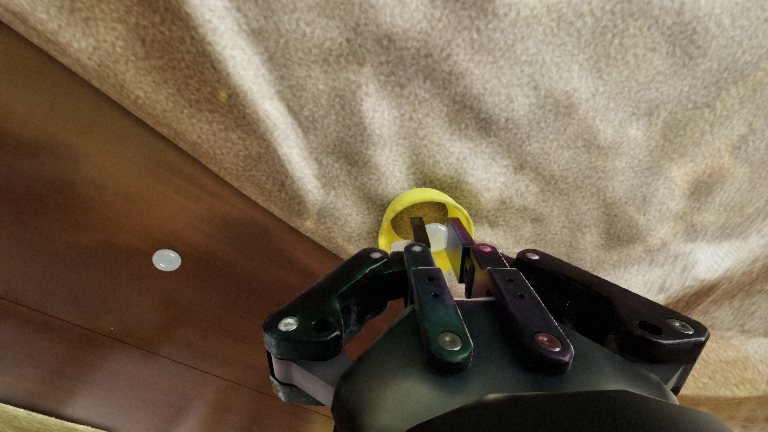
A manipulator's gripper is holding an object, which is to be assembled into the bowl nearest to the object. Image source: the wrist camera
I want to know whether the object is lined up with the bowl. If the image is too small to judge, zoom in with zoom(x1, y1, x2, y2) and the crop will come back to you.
zoom(320, 120, 520, 320)
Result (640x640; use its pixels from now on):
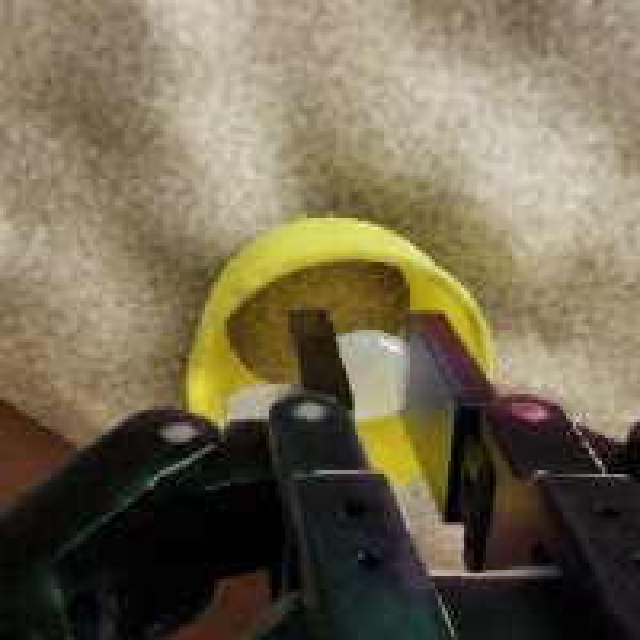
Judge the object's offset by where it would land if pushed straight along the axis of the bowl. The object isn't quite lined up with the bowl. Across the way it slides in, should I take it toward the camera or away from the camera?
away
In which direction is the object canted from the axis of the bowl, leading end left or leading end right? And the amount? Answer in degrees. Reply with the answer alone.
2.3° right
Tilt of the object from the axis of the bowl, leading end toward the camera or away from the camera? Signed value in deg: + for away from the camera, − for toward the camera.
-1.1
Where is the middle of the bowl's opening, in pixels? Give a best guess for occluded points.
(340, 387)
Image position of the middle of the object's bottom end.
(361, 366)
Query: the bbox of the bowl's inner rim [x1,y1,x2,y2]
[200, 261, 480, 496]
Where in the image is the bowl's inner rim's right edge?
(478, 344)
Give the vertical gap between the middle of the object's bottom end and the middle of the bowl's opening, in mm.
2
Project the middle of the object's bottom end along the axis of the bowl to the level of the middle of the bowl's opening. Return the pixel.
(359, 359)
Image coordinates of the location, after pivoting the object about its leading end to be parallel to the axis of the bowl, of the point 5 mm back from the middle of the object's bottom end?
(366, 380)
